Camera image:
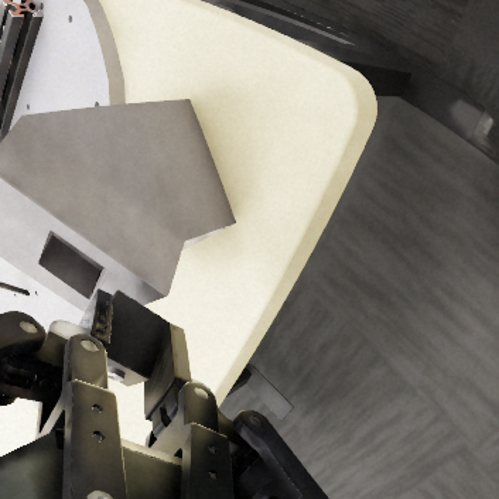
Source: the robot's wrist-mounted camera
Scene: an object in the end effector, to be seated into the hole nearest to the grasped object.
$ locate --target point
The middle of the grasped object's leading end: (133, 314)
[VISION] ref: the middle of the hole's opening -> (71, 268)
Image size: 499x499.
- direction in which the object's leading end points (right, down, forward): [0.32, -0.80, 0.50]
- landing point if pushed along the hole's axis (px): (141, 291)

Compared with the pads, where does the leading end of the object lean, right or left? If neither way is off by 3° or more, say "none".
none

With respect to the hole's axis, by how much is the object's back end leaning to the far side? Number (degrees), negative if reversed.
6

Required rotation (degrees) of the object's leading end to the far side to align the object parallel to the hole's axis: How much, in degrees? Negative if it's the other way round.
6
